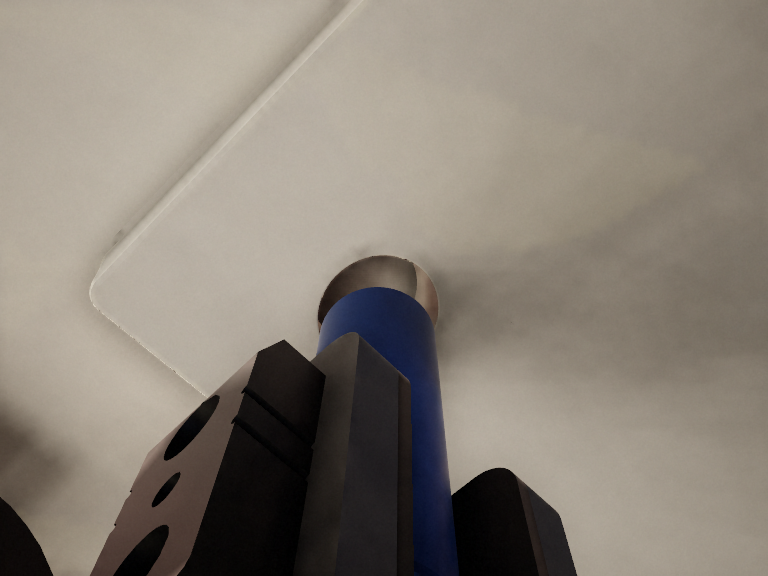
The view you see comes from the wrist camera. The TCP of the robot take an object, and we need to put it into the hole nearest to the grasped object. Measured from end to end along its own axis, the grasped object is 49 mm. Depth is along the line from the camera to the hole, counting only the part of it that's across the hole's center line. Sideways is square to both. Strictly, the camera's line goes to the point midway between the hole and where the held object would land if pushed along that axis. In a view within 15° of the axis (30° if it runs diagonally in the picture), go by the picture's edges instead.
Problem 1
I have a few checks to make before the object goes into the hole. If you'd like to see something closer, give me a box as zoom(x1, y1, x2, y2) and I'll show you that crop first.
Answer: zoom(240, 170, 500, 430)
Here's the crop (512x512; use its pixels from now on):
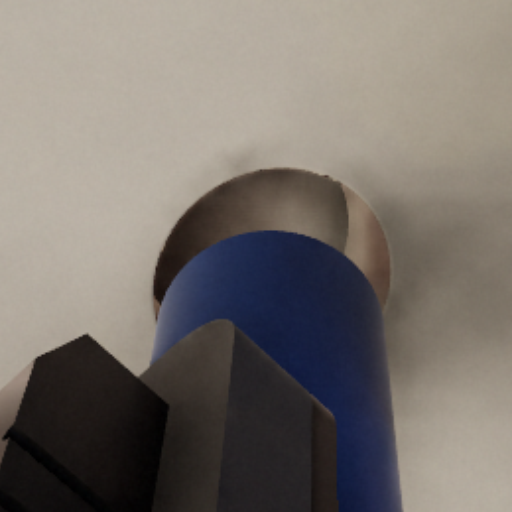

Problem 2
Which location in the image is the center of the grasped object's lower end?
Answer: (270, 332)

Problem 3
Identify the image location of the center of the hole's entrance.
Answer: (273, 285)

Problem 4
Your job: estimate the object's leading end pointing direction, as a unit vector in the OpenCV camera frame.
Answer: [0.00, -0.43, 0.90]

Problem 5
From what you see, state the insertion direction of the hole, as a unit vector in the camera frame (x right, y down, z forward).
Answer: [-0.15, -0.27, 0.95]

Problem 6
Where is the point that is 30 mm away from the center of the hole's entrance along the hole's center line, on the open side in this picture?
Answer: (352, 456)

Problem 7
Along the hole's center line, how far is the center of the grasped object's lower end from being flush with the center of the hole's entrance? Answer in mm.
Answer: 5 mm

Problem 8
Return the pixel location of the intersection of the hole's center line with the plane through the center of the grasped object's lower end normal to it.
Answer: (282, 306)

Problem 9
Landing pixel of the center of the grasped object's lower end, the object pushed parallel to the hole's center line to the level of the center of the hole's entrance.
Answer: (261, 310)

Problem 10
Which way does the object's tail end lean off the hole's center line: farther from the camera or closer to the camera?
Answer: Farther

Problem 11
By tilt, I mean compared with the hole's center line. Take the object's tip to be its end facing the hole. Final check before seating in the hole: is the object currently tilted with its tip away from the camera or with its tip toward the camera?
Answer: It is tilted with its tip 5° toward the camera.

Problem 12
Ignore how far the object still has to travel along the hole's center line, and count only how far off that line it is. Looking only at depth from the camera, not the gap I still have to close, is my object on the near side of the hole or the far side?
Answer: It's on the far side.

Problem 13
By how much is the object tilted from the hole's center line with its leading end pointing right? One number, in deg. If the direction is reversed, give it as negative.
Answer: 11

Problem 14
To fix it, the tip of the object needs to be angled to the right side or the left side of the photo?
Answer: It needs to be angled to the left side.
